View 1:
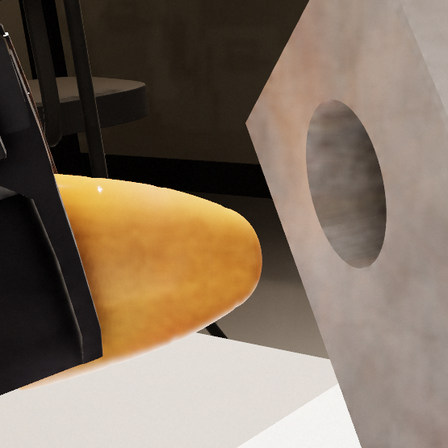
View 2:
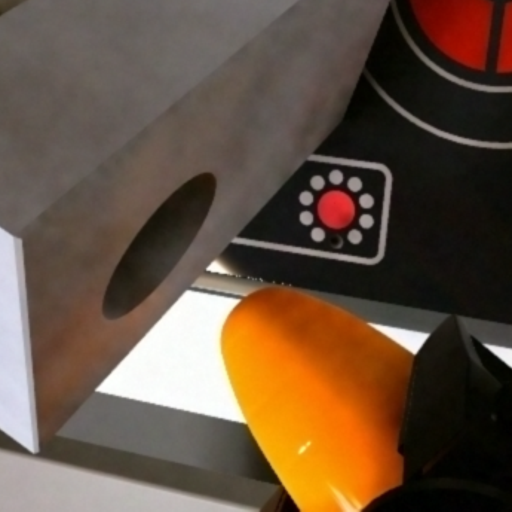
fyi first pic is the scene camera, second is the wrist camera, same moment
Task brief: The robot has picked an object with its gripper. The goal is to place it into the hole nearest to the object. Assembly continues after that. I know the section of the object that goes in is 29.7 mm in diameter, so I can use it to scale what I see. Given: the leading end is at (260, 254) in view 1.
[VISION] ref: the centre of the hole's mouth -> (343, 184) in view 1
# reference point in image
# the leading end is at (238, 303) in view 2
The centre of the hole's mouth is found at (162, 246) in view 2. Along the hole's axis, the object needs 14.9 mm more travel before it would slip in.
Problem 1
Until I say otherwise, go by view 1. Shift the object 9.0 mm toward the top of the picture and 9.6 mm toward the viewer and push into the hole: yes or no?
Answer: No. Swing the object's back end 6.9 degrees toward the bottom of the picture and 8.6 degrees toward the viewer, pivoting on its leading end. Then make that move, and slide it straight in.
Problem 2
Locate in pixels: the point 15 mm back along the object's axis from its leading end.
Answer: (176, 263)
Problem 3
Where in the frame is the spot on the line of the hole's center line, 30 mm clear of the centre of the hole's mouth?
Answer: (184, 218)
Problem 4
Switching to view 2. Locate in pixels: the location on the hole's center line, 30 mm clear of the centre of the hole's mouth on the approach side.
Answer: (302, 341)
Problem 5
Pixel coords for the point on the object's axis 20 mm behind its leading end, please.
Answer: (311, 379)
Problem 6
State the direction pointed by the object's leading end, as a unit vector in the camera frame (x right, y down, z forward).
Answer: [-0.71, -0.69, 0.13]
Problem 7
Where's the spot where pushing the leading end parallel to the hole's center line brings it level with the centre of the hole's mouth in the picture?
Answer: (175, 260)
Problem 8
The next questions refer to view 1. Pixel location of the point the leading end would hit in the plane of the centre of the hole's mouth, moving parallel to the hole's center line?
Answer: (333, 237)
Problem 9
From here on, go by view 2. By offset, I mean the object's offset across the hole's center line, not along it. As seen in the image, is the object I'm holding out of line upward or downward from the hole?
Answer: downward
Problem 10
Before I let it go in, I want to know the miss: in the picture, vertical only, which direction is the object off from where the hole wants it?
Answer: Down
